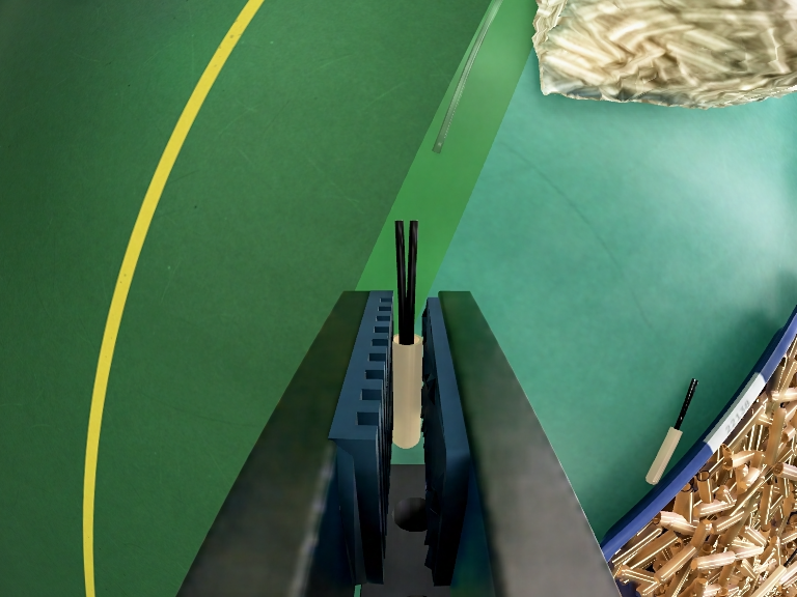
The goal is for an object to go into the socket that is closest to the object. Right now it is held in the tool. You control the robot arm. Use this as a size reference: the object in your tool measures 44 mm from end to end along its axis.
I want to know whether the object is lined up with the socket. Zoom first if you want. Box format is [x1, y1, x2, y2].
[240, 270, 550, 580]
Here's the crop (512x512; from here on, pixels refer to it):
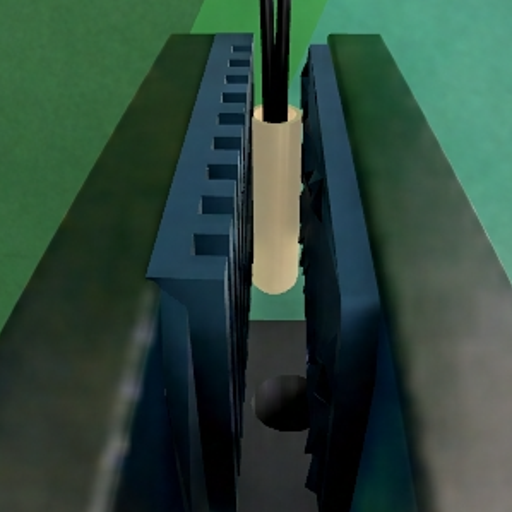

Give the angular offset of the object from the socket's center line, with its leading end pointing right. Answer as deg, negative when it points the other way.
0

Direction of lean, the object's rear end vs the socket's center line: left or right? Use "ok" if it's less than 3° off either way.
ok

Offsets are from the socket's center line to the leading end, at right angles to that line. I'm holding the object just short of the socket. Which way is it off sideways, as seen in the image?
Left.

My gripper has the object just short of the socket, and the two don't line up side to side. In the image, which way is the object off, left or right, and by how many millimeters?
Left, 3 mm

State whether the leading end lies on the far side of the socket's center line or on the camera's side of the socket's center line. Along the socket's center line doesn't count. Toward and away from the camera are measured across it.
Camera's side

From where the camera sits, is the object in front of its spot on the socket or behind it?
in front
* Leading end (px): [274, 284]
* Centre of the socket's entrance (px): [290, 402]
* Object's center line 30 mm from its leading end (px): [275, 51]
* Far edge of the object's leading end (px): [274, 270]
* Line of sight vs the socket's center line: 41°
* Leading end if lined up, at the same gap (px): [295, 269]
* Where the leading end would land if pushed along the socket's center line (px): [271, 418]
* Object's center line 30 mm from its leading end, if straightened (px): [277, 50]
